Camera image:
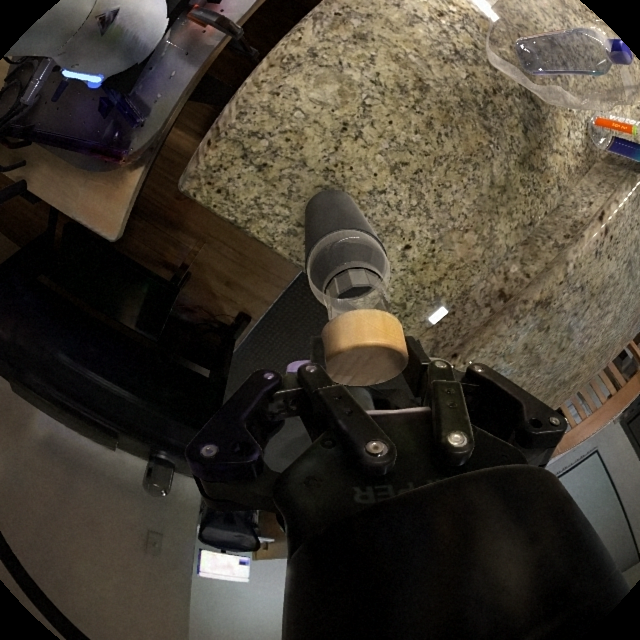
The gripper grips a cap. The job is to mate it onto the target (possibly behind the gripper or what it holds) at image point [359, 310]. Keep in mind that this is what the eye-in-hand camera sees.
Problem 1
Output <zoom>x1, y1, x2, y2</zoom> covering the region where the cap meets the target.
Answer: <zoom>290, 240, 420, 370</zoom>
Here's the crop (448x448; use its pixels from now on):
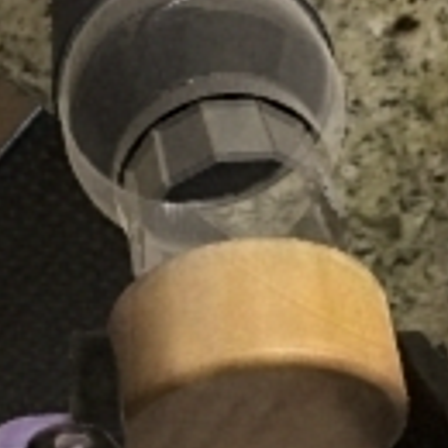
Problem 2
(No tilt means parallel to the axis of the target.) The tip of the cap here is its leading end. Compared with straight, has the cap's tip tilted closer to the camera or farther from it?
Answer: Closer to the camera.
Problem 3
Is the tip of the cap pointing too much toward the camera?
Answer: Yes
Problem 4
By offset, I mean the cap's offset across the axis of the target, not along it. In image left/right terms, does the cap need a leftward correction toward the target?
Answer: No
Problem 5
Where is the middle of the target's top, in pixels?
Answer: [240, 244]
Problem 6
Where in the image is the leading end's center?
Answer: [247, 326]
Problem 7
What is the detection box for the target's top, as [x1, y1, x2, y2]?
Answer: [132, 150, 347, 328]
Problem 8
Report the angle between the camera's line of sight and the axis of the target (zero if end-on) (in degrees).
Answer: 37°
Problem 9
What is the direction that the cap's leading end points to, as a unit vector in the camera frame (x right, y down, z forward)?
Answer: [-0.02, -0.78, 0.62]
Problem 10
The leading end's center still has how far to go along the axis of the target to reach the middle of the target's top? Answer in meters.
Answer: 0.0238 m
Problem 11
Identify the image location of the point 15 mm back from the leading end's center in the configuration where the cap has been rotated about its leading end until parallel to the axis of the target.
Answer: [261, 386]
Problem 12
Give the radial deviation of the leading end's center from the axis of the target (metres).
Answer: 0.0028 m
